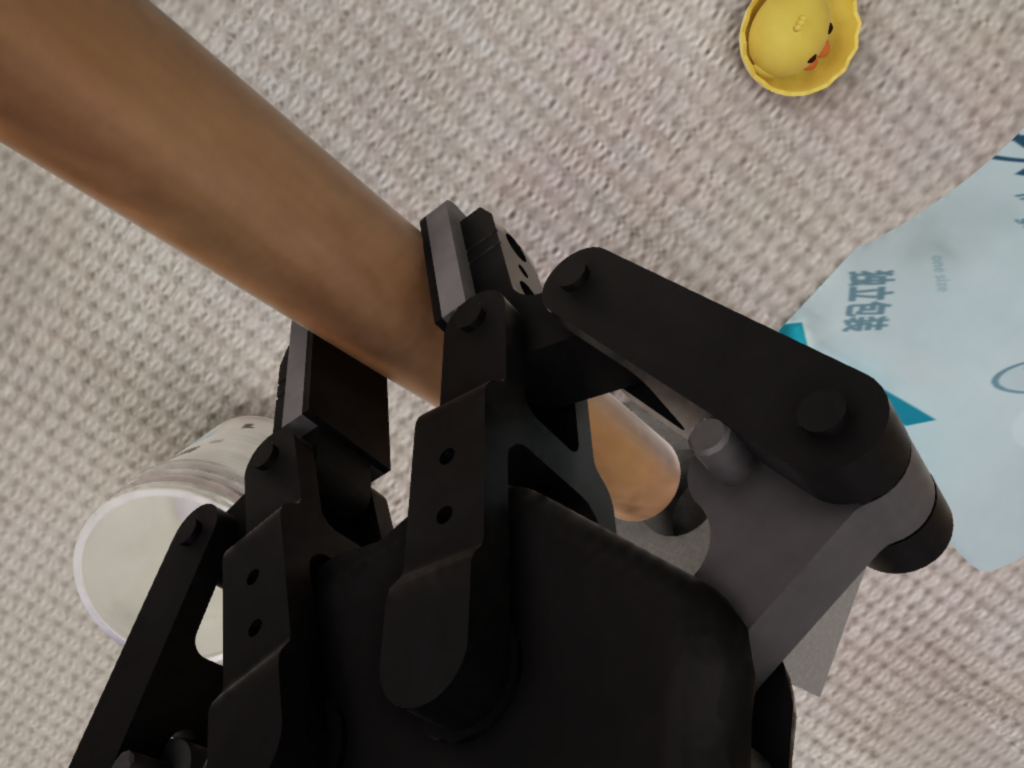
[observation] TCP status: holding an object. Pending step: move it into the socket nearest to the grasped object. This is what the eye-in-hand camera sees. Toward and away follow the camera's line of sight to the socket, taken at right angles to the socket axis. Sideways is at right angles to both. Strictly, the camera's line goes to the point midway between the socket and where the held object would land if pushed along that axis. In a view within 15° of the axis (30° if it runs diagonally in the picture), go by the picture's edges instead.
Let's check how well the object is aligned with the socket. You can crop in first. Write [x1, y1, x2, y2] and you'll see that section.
[540, 360, 800, 620]
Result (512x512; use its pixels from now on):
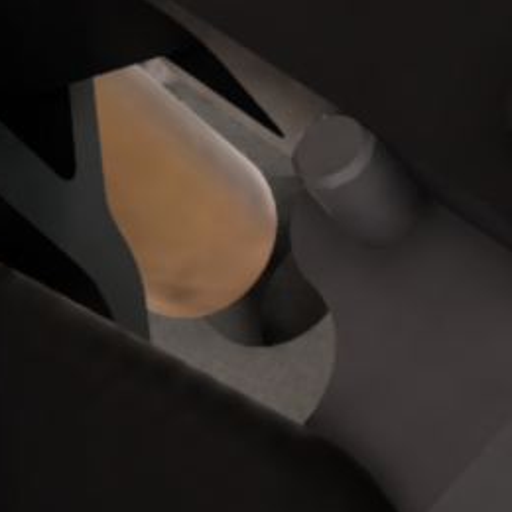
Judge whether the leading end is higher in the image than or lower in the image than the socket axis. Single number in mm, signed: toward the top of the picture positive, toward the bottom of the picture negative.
-3.6
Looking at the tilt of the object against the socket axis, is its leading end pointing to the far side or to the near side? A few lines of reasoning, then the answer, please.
Leading end at (194, 232)
30 mm back along its center line: (111, 172)
If it were straight, that would be at (87, 157)
The difference has a component of 26.4 px to the near side
At about 4.95 px/mm, that's 26.4 / 4.95 = 5.3 mm
Its tail end leans asin(5.3 / 30) = 10° that way, so its leading end points to the far side
Answer: far side
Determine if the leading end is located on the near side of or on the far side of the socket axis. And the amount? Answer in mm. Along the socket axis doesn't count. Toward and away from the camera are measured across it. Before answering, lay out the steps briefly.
Leading end at (194, 232), socket at (270, 259)
Gap along the axis ≈ 24.8 mm
Pushed straight in, it lands at (272, 286)
Its miss has a component of 16.8 px to the near side
Scale that way ≈ 4.83 px/mm
Offset = 16.8 / 4.83 = 3.5 mm
Answer: 3.5 mm to the near side
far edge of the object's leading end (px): (132, 187)
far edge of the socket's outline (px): (212, 218)
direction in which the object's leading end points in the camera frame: [0.52, 0.38, 0.76]
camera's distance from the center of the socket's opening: 29.0 cm
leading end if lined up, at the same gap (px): (193, 204)
